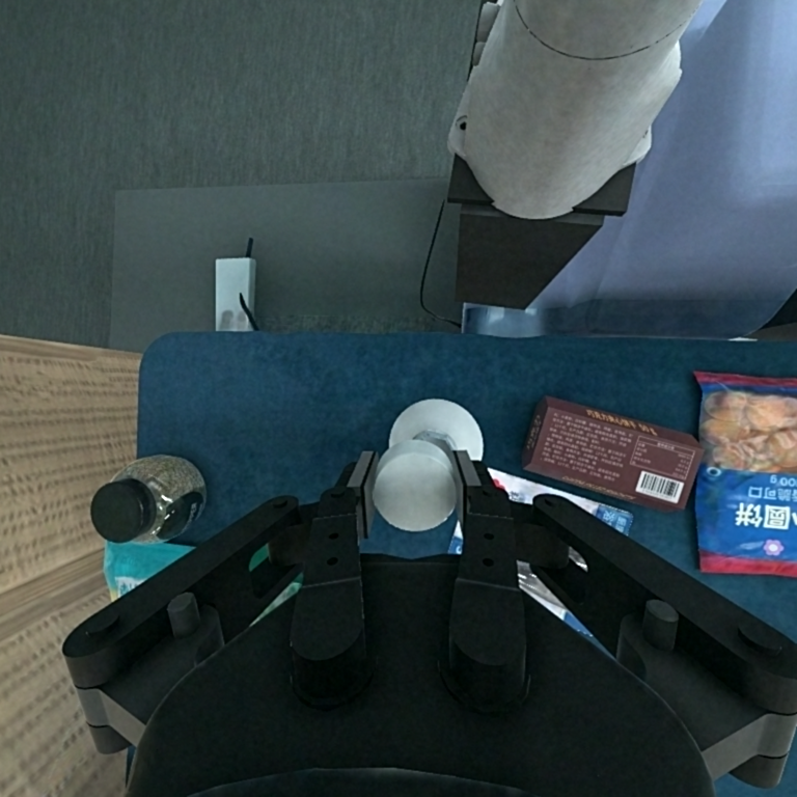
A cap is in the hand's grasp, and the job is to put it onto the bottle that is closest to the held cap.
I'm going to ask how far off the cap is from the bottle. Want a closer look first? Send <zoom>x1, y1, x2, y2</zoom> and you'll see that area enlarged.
<zoom>350, 370, 510, 530</zoom>
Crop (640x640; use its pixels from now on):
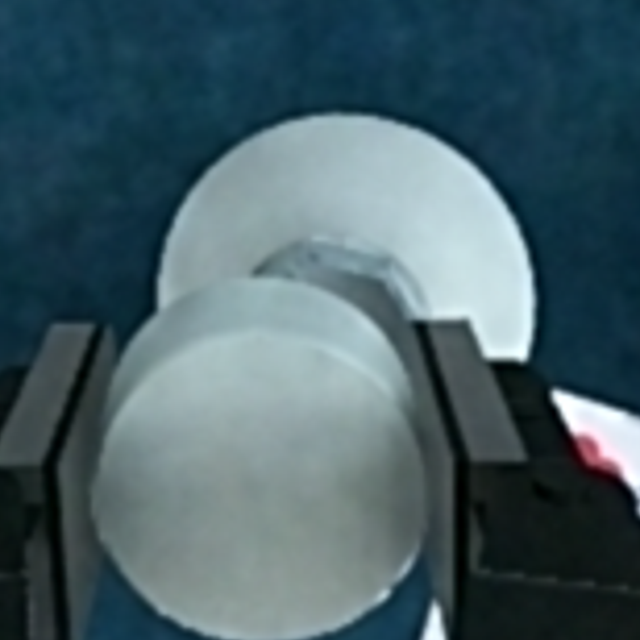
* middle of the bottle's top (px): (326, 355)
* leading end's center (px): (259, 424)
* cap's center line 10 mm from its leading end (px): (260, 463)
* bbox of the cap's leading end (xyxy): [106, 276, 415, 565]
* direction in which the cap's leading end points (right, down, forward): [0.05, -0.19, 0.98]
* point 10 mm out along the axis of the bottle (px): (322, 370)
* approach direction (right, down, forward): [0.16, -0.02, 0.99]

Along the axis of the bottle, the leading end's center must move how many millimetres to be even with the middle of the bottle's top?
Can't tell exactly when looking along the axis: about 26 to 46 mm. A side view would help.
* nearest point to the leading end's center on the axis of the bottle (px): (307, 424)

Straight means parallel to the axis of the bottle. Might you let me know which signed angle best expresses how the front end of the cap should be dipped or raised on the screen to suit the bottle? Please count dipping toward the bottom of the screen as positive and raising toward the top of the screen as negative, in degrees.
+10°

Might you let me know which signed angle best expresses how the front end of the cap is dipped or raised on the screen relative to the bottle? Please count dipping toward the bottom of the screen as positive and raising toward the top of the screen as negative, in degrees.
-10°
